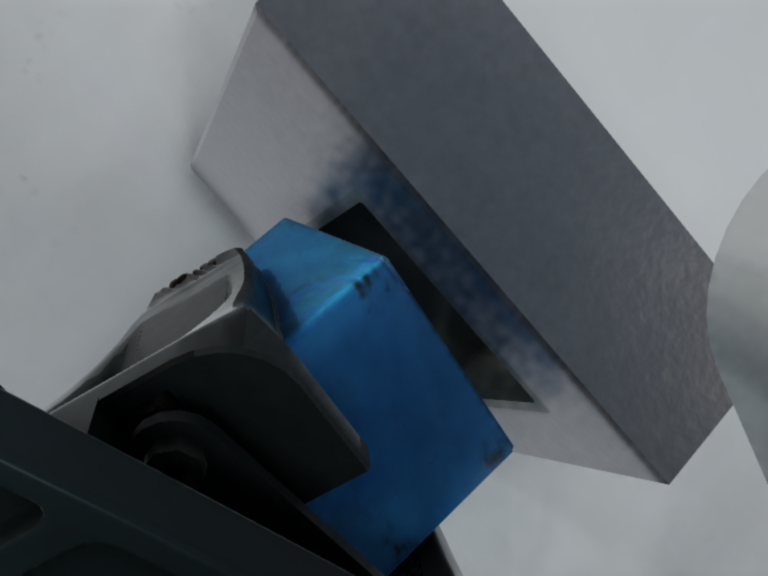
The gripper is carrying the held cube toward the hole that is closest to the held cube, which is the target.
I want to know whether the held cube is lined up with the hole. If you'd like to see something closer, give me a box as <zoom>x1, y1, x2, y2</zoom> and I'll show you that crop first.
<zoom>200, 80, 670, 550</zoom>
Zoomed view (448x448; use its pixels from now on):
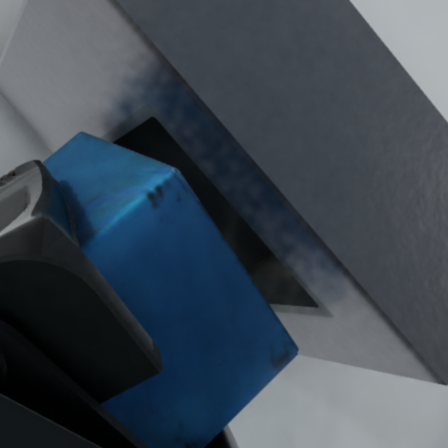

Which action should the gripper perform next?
Swing the held cube's tail end 3° down in the image and 4° towards the camera, pivoting on its leading end. Turn it 19° counterclockwise, as seen from its tail end. Shift the held cube 7 mm away from the camera. Then guide it straight in.

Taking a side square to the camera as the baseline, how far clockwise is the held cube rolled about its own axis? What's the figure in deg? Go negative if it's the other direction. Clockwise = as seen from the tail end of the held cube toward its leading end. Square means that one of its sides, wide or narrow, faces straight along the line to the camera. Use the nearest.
29
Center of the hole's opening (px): (195, 222)
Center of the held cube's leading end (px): (185, 233)
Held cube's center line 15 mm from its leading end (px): (133, 279)
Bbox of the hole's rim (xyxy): [95, 115, 321, 308]
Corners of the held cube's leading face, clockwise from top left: (80, 128), (178, 166), (304, 353), (190, 279)
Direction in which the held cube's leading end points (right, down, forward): [0.74, -0.64, 0.22]
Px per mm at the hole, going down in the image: 4.4
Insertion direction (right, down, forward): [0.69, -0.67, 0.29]
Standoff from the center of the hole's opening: 6 mm
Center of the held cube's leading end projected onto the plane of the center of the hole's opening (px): (202, 216)
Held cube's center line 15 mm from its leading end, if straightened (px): (136, 282)
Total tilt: 5°
